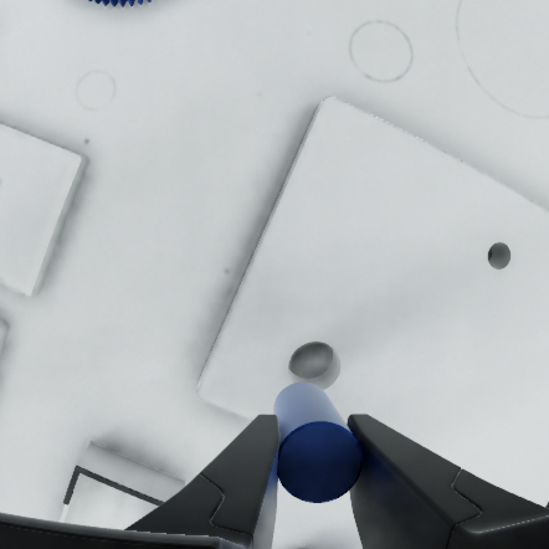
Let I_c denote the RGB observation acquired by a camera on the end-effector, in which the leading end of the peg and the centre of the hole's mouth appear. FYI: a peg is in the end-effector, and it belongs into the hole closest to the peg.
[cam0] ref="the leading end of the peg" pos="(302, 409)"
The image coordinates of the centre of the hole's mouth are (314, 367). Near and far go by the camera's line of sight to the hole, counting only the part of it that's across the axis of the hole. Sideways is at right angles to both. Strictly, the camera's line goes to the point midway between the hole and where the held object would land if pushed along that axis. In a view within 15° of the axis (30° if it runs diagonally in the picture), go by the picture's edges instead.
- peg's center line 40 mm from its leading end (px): (317, 448)
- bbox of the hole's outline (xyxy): [288, 342, 340, 391]
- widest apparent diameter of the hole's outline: 52 px
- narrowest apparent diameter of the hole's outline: 48 px
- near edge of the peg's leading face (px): (291, 383)
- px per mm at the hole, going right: 3.1
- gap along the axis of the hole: 24.9 mm
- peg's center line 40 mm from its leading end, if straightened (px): (324, 481)
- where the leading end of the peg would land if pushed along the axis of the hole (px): (293, 381)

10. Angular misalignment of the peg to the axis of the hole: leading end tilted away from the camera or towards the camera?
away

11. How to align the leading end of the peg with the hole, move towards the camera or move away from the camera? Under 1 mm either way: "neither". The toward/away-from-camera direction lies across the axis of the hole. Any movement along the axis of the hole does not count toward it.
towards
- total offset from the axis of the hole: 8.2 mm
